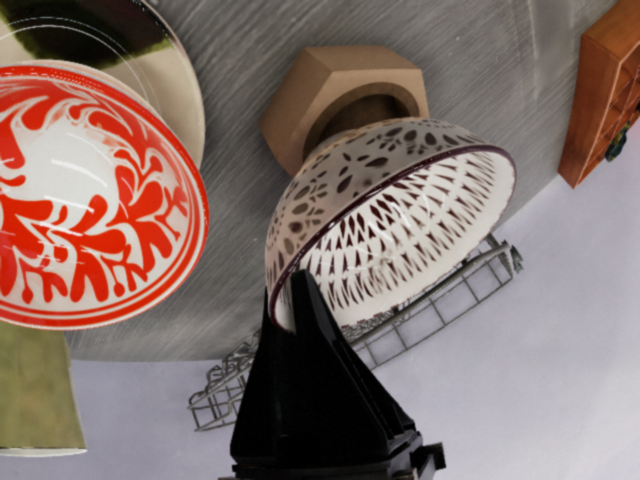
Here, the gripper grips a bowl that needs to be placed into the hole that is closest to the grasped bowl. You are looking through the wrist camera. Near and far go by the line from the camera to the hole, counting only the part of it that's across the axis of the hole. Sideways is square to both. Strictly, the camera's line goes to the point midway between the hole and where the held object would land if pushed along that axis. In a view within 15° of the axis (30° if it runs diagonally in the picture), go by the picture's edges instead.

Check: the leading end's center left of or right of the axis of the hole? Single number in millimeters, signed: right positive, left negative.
-17.2
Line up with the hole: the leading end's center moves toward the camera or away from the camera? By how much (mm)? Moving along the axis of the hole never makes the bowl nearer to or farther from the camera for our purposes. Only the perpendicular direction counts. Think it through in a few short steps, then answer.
Leading end at (342, 167), hole at (365, 142)
Gap along the axis ≈ 1.6 mm
Pushed straight in, it lands at (341, 165)
Its miss has a component of 3.4 px away from the camera
Scale that way ≈ 1.28 px/mm
Offset = 3.4 / 1.28 = 2.7 mm
So: Toward, 2.7 mm
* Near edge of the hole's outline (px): (341, 108)
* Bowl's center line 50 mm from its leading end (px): (396, 243)
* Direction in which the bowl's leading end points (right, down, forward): [-0.40, -0.76, 0.52]
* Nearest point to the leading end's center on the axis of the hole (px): (367, 144)
